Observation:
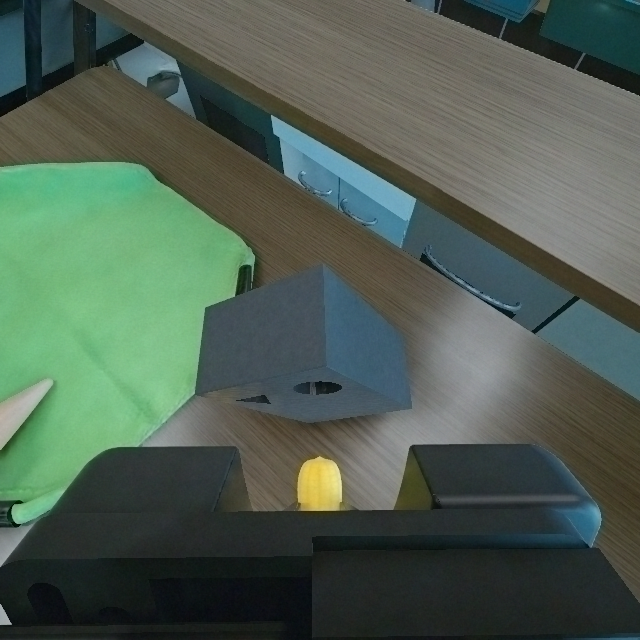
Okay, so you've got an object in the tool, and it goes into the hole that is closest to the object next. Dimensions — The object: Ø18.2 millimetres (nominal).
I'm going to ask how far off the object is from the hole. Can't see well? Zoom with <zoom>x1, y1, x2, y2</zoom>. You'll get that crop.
<zoom>220, 350, 420, 550</zoom>
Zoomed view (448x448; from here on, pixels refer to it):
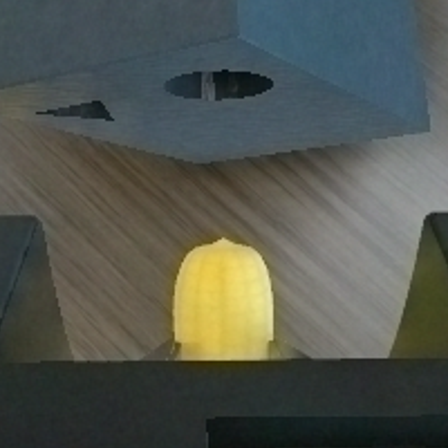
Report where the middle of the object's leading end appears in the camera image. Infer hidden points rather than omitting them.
x=222, y=237
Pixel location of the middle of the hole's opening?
x=218, y=86
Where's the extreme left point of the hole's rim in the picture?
x=162, y=87
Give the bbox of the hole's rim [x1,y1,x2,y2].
[163, 70, 273, 99]
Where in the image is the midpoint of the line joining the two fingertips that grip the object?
x=220, y=359
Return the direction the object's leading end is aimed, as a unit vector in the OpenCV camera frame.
[-0.01, -0.97, 0.23]
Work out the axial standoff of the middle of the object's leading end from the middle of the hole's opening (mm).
29.5 mm
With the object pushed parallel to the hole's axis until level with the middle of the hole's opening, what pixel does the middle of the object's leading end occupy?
x=218, y=82
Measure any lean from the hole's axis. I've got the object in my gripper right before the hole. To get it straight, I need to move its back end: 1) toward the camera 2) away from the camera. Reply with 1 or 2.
1
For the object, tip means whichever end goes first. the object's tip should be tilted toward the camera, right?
no
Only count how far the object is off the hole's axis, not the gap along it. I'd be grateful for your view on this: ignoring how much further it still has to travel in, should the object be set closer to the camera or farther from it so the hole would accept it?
farther
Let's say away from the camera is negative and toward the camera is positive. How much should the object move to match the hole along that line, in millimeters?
-2.8 mm
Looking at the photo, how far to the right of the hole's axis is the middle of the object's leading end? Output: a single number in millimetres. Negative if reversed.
+0.1
